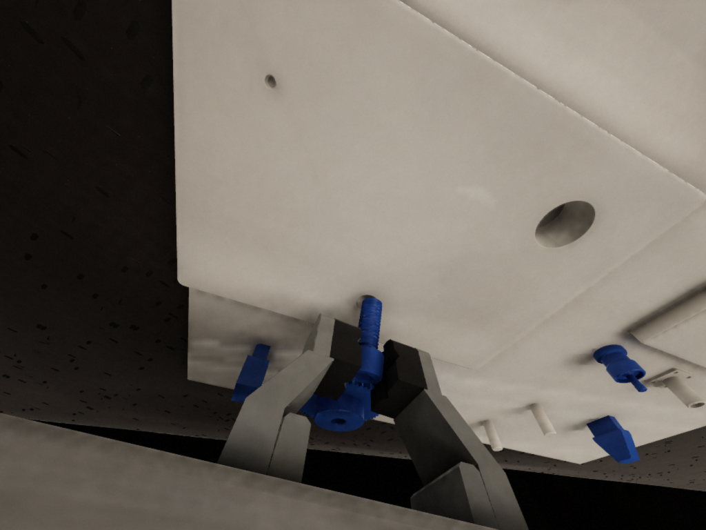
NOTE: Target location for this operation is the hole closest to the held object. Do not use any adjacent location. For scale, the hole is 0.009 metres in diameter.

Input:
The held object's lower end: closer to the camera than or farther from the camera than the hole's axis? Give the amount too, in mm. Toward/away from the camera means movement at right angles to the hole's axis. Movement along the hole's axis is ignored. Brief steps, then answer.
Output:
Leading end at (372, 303), hole at (366, 303)
Gap along the axis ≈ 3.7 mm
Pushed straight in, it lands at (371, 297)
Its miss has a component of 5.7 px closer to the camera
Scale that way ≈ 1.72 px/mm
Offset = 5.7 / 1.72 = 3.3 mm
So: closer, 3.3 mm
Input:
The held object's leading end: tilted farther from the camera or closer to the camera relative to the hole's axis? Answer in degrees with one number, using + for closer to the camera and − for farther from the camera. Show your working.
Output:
Leading end at (372, 303)
20 mm back along its center line: (365, 352)
If it were straight, that would be at (374, 346)
The difference has a component of 6.9 px farther from the camera
At about 1.75 px/mm, that's 6.9 / 1.75 = 3.9 mm
Its tail end leans asin(3.9 / 20) = 11° that way, so its leading end points closer to the camera
So: 11
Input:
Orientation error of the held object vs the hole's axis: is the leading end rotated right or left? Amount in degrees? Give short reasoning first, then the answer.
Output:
Leading end at (372, 303)
20 mm back along its center line: (365, 352)
If it were straight, that would be at (374, 346)
The difference has a component of 8.8 px left
At about 2.94 px/mm, that's 8.8 / 2.94 = 3.0 mm
Its tail end leans asin(3.0 / 20) = 9° that way, so its leading end points right
So: right, 9°
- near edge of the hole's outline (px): (366, 295)
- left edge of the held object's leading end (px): (362, 302)
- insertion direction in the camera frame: [0.03, -0.59, 0.80]
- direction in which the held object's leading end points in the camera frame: [0.17, -0.74, 0.65]
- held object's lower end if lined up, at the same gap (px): (367, 309)
